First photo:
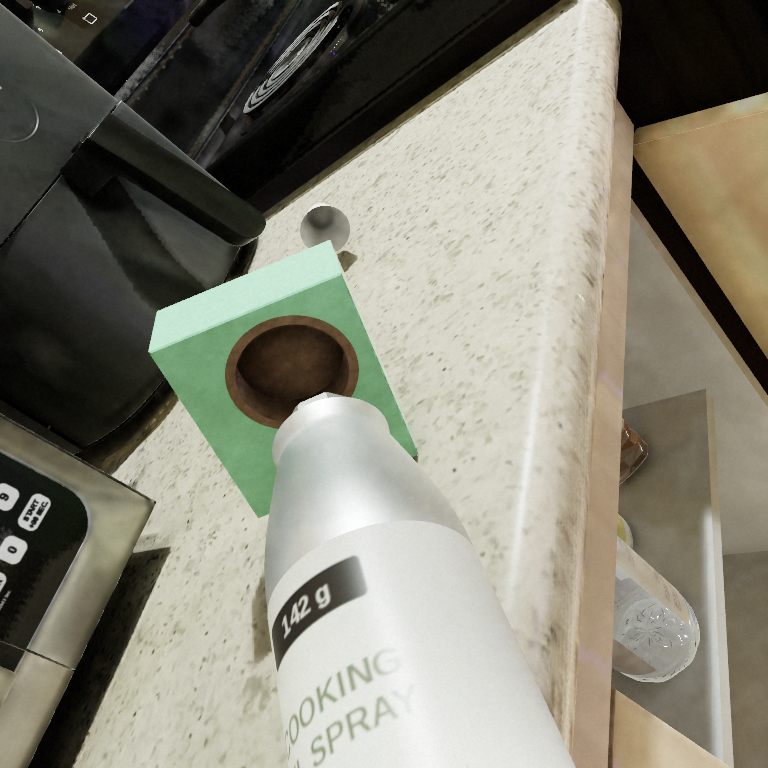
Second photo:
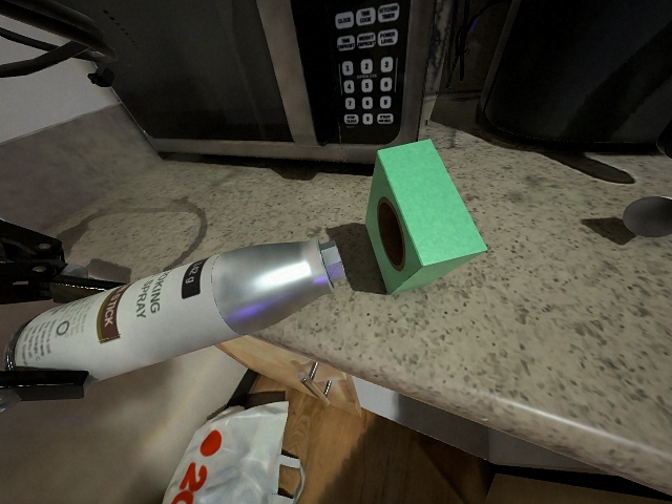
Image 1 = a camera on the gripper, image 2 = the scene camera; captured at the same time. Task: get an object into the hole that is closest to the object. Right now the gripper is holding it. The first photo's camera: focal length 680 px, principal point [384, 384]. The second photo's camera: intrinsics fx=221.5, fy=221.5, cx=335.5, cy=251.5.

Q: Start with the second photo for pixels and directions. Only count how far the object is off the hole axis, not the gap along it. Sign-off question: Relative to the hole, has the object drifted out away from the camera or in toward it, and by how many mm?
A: In toward the camera, 1 mm

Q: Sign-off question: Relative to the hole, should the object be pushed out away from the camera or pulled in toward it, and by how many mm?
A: Out away from the camera, 1 mm

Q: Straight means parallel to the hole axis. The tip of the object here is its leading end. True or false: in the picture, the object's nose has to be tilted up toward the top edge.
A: False

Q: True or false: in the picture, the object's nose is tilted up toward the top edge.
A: True

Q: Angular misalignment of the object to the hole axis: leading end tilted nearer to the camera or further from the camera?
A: Nearer

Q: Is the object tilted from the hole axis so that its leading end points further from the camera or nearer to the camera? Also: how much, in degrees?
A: 4° nearer

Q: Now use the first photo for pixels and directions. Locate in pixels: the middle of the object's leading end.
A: [325, 423]

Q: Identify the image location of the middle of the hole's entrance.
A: [293, 375]

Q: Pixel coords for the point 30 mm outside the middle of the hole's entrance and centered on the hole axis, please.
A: [299, 423]

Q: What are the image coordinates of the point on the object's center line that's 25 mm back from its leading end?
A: [341, 478]

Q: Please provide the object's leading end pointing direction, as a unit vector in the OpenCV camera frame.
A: [-0.25, -0.58, 0.77]

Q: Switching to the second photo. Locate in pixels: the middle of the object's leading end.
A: [340, 259]

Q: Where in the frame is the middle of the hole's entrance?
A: [389, 234]

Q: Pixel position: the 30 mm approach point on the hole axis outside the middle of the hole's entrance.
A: [343, 245]

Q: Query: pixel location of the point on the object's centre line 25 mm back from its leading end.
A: [302, 271]

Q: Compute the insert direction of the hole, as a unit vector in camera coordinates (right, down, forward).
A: [0.97, -0.24, 0.04]

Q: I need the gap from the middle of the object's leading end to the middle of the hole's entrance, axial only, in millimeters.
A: 34

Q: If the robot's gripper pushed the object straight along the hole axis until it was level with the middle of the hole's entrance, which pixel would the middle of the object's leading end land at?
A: [393, 246]

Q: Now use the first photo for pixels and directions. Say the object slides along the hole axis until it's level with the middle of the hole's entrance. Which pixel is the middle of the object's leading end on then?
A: [314, 369]

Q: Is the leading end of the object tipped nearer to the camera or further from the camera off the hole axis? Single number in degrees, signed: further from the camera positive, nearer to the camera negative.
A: -5

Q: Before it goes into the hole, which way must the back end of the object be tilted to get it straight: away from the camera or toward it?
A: The back end must be tilted 5° toward the camera.
